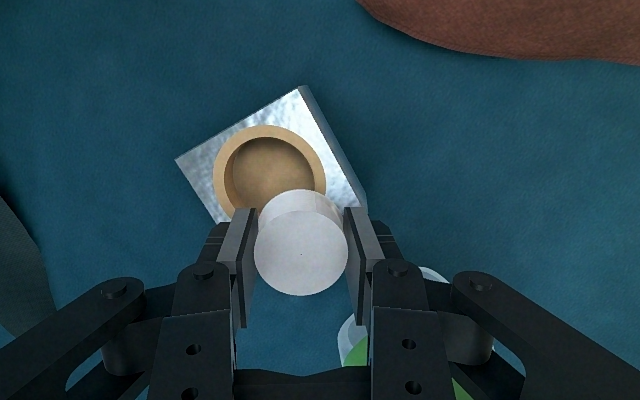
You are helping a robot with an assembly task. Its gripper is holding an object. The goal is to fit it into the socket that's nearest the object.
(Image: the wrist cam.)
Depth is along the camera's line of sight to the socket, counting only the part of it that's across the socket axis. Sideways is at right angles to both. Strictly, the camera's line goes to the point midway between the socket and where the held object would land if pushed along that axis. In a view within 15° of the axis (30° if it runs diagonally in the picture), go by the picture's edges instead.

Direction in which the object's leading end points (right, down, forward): [-0.04, -0.31, 0.95]
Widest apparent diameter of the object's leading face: 89 px
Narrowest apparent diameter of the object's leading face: 83 px
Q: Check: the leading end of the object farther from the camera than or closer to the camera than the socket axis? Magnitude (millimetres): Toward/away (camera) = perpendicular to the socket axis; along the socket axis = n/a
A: 10.2 mm farther
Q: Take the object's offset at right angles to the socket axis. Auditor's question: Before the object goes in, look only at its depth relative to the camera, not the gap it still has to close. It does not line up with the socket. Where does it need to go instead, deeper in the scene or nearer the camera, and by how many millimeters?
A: Nearer the camera, 10.2 mm
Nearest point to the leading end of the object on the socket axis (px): [267, 185]
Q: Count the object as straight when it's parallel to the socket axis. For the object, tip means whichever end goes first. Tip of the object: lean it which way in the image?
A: Right
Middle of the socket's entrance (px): [269, 183]
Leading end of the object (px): [301, 232]
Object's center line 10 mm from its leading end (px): [301, 243]
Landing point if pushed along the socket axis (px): [302, 229]
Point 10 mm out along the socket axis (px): [263, 191]
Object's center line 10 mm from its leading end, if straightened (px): [297, 243]
